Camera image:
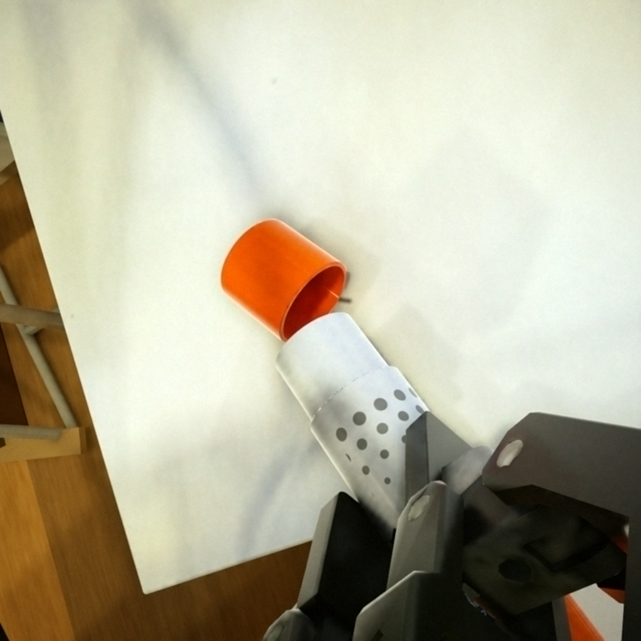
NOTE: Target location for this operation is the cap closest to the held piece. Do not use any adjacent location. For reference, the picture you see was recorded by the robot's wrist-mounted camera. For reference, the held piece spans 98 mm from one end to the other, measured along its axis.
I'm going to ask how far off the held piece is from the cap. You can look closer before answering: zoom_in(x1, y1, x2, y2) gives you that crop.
zoom_in(90, 220, 480, 610)
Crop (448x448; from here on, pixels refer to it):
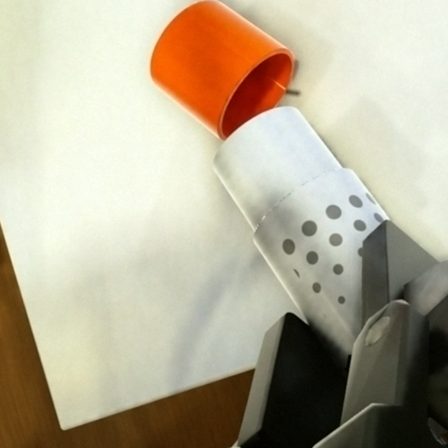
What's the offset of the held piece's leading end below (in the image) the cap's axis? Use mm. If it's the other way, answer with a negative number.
8.3
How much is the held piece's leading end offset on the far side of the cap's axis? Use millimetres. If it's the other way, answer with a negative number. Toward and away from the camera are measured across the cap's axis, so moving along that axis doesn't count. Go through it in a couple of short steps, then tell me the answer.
Leading end at x=257, y=141, cap at x=257, y=96
Gap along the axis ≈ 9.5 mm
Pushed straight in, it lands at x=227, y=118
Its miss has a component of 11.2 px towards the camera
Scale that way ≈ 1.72 px/mm
Offset = 11.2 / 1.72 = 6.5 mm
So: -6.5
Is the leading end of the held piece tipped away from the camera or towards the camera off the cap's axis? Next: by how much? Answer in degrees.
Away, 3 deg
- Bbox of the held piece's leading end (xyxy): [213, 106, 300, 174]
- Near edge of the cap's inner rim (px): x=240, y=82
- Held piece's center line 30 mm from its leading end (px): x=332, y=247
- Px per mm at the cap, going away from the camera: 1.7
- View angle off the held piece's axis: 66 deg
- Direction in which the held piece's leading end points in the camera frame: [-0.54, -0.73, 0.42]
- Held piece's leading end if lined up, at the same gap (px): x=287, y=119
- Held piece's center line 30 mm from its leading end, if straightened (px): x=360, y=222
